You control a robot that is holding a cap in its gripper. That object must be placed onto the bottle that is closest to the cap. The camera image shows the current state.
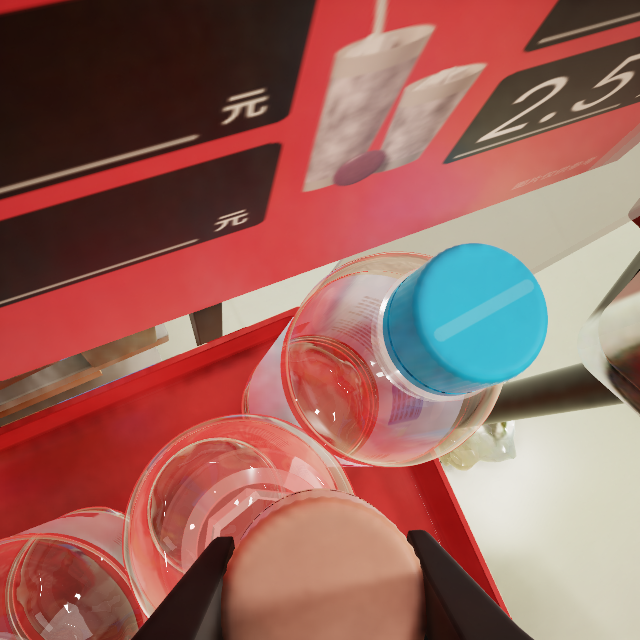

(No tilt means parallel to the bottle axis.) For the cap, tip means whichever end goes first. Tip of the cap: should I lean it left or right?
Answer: Left.

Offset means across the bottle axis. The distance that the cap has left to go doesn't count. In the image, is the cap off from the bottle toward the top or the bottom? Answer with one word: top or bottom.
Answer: bottom

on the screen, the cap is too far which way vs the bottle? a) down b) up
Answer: a

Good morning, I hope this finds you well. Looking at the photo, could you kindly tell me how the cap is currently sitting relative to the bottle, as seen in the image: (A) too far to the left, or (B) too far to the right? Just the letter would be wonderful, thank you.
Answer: B

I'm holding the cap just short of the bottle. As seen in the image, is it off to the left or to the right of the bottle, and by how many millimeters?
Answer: To the right, 6.9 mm
